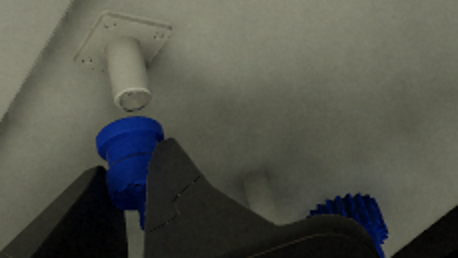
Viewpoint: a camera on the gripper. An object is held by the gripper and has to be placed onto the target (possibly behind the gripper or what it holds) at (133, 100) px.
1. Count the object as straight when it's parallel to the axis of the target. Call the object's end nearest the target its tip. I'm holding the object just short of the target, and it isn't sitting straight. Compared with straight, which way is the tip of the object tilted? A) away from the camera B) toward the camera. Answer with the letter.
B
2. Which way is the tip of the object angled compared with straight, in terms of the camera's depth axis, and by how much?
Toward the camera, 5°
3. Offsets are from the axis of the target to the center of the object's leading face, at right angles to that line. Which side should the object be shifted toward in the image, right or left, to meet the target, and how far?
Right, 2.4 mm
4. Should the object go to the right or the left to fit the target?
It should go to the right.
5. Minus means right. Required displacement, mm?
-2.4 mm
